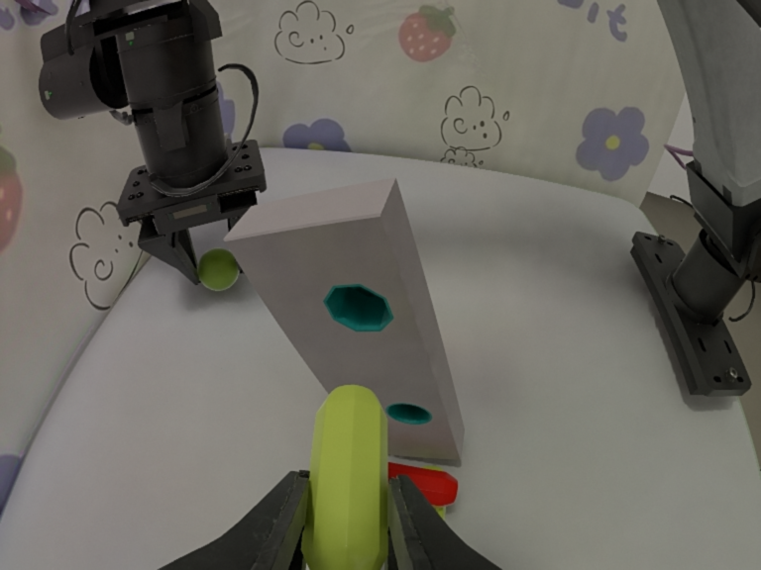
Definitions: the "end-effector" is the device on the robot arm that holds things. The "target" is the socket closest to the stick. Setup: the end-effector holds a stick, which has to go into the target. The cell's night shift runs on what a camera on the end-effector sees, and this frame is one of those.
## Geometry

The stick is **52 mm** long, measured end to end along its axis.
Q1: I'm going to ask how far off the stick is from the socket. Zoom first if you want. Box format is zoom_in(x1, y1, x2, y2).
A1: zoom_in(140, 170, 540, 570)
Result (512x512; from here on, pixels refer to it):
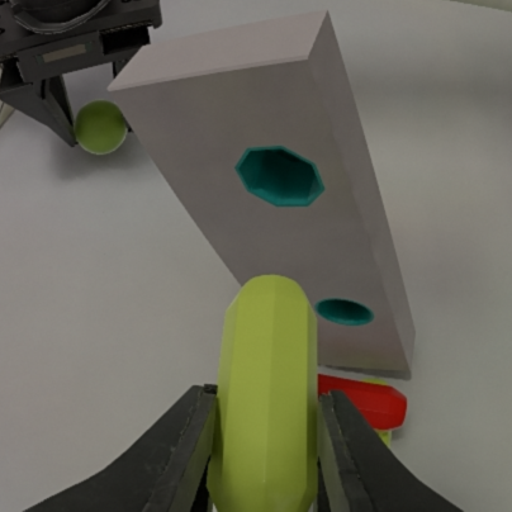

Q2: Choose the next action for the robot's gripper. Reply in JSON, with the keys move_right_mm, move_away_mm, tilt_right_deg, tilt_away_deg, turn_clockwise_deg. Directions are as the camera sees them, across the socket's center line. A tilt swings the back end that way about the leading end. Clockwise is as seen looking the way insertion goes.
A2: {"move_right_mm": -6.7, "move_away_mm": -9.1, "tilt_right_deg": -11, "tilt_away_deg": 7, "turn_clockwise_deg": 0}
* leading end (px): (272, 289)
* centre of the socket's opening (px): (279, 178)
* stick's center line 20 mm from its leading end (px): (268, 370)
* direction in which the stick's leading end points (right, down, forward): [0.01, -0.64, 0.77]
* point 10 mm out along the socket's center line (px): (267, 210)
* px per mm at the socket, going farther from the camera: 2.6

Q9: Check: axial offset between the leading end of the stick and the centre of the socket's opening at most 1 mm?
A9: no
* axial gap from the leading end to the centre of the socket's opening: 0.024 m
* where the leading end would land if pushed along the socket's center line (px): (297, 208)
